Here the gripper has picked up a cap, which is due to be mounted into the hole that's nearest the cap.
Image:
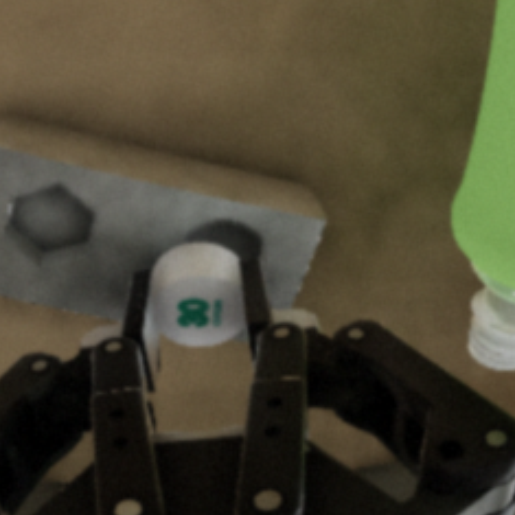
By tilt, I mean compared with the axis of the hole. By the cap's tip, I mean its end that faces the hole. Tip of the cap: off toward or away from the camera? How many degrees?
Toward, 6°
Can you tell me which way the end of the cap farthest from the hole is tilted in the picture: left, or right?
Left
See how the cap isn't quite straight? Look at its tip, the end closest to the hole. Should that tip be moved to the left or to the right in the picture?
Left
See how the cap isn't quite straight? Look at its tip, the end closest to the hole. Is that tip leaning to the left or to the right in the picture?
Right
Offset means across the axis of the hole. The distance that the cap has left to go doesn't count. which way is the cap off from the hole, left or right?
left
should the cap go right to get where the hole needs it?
yes
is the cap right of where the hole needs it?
no
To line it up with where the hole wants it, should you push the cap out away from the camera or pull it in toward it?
Pull in
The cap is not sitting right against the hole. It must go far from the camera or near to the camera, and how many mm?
Near to the camera, by 1.6 mm.
